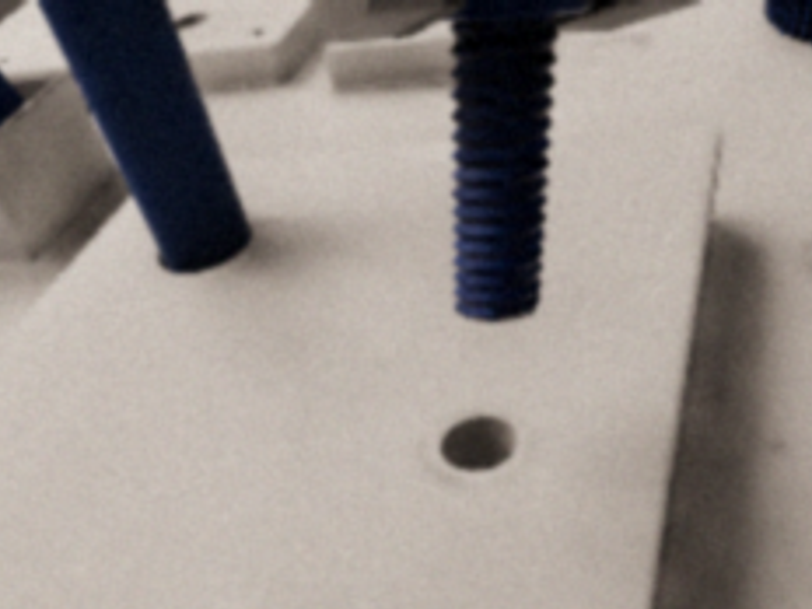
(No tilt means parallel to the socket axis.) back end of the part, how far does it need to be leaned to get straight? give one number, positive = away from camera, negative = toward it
-13°
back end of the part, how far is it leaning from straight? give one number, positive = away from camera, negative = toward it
+13°
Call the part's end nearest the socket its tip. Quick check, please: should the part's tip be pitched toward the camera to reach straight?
No
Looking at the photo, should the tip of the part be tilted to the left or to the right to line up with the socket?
To the right.
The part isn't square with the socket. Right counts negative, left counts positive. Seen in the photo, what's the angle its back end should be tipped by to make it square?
7°
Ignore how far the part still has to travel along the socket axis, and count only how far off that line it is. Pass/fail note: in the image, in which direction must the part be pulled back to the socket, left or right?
Left
